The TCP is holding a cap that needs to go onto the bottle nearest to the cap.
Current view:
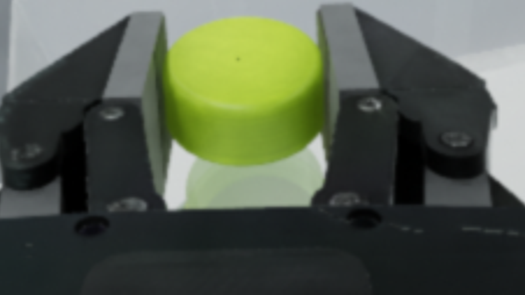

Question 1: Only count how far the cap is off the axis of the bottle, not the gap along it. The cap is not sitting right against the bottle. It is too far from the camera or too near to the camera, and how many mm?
Too far from the camera, by 11.3 mm.
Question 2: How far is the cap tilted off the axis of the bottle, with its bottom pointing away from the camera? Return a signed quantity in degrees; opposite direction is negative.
-15
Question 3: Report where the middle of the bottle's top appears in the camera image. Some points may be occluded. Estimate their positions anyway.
[254, 185]
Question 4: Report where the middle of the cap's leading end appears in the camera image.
[245, 111]
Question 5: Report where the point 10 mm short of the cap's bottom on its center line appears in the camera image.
[242, 67]
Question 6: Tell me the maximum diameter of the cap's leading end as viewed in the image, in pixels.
161 px
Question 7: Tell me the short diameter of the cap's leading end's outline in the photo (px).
102 px
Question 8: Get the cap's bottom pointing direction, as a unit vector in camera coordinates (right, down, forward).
[0.07, 0.88, 0.47]
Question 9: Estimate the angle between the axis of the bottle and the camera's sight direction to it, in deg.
31°
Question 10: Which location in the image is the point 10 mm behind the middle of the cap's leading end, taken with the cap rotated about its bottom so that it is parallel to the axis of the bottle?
[239, 78]
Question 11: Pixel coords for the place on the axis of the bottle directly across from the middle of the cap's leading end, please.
[251, 162]
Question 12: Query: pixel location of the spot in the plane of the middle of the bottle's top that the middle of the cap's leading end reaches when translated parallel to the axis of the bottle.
[249, 134]
